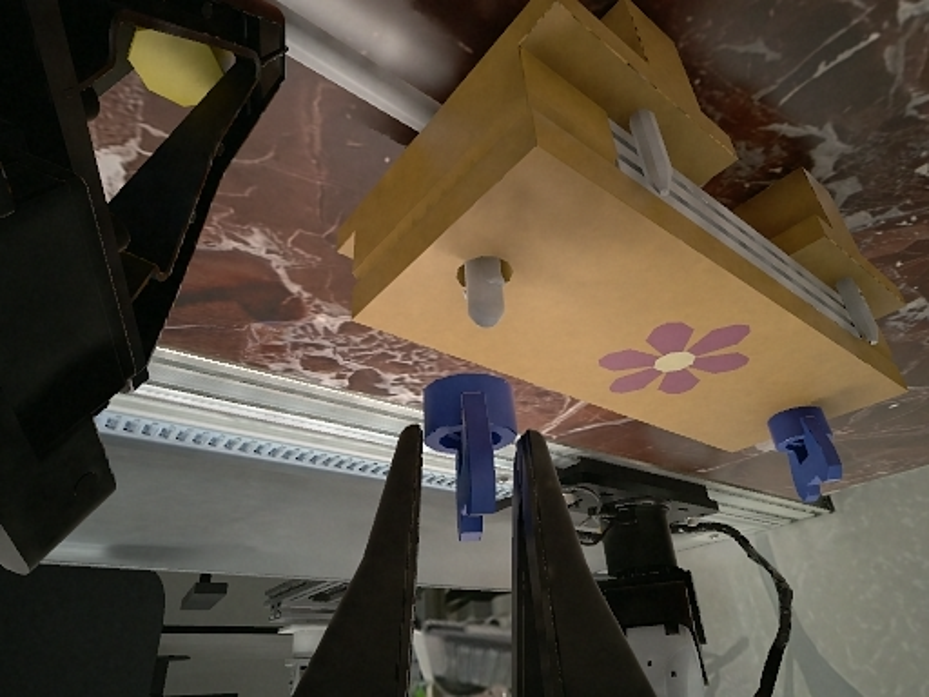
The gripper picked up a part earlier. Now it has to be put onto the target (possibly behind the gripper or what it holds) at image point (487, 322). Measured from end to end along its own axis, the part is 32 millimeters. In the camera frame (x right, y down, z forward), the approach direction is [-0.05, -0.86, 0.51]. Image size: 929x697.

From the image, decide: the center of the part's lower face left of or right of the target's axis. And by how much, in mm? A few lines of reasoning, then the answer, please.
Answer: Leading end at (467, 390), target at (487, 322)
Gap along the axis ≈ 16.2 mm
Pushed straight on, it lands at (464, 333)
Its miss has a component of 24.1 px left
Scale that way ≈ 4.03 px/mm
Offset = 24.1 / 4.03 = 6.0 mm
=> 6.0 mm left

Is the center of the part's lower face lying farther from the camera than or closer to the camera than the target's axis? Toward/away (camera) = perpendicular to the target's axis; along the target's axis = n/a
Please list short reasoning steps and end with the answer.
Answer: Leading end at (467, 390), target at (487, 322)
Gap along the axis ≈ 16.2 mm
Pushed straight on, it lands at (464, 333)
Its miss has a component of 8.7 px farther from the camera
Scale that way ≈ 2.18 px/mm
Offset = 8.7 / 2.18 = 4.0 mm
=> farther

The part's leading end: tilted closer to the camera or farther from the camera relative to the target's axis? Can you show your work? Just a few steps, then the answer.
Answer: If it were straight, the part would be seen about 63° from end-on
It's seen about 67° from end-on
Its back end leans 67 - 63 = 4° farther from the camera, so its leading end points closer to the camera
=> closer
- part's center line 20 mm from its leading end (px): (472, 473)
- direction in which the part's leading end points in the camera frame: [-0.05, -0.89, 0.46]
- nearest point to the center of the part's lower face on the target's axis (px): (492, 381)
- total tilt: 3 degrees
